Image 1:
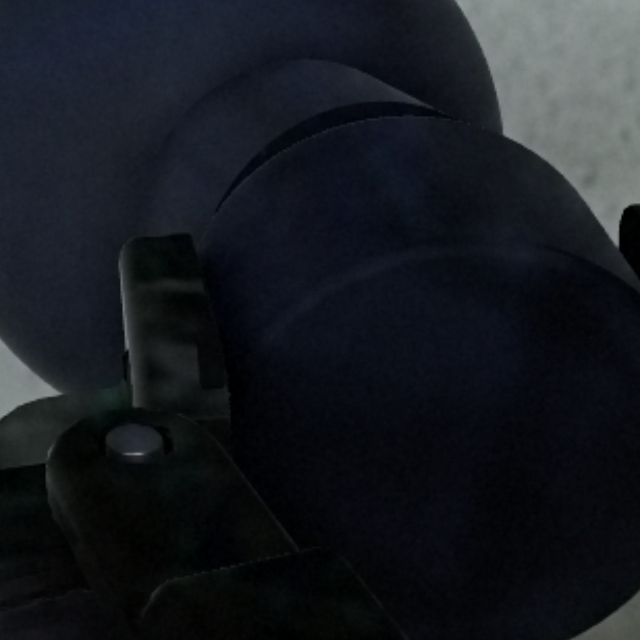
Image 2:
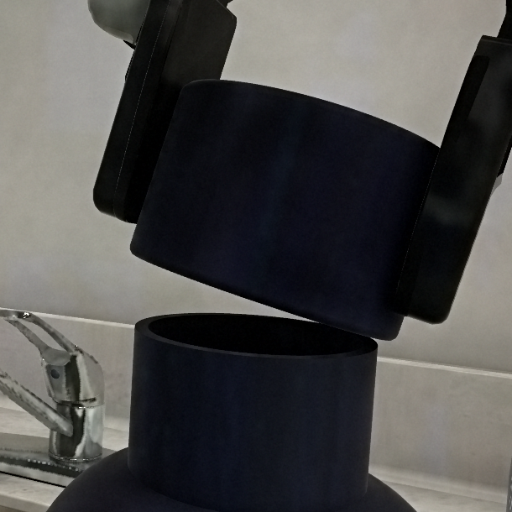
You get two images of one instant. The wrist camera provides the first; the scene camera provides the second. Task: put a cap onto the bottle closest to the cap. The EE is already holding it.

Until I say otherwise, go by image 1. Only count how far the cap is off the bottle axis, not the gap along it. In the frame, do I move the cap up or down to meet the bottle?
up
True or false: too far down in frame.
True
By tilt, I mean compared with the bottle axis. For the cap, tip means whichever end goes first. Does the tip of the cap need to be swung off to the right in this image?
No.
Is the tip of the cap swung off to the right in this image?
Yes.
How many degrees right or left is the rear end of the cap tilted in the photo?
12° left.
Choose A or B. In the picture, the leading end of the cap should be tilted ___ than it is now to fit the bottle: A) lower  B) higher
A
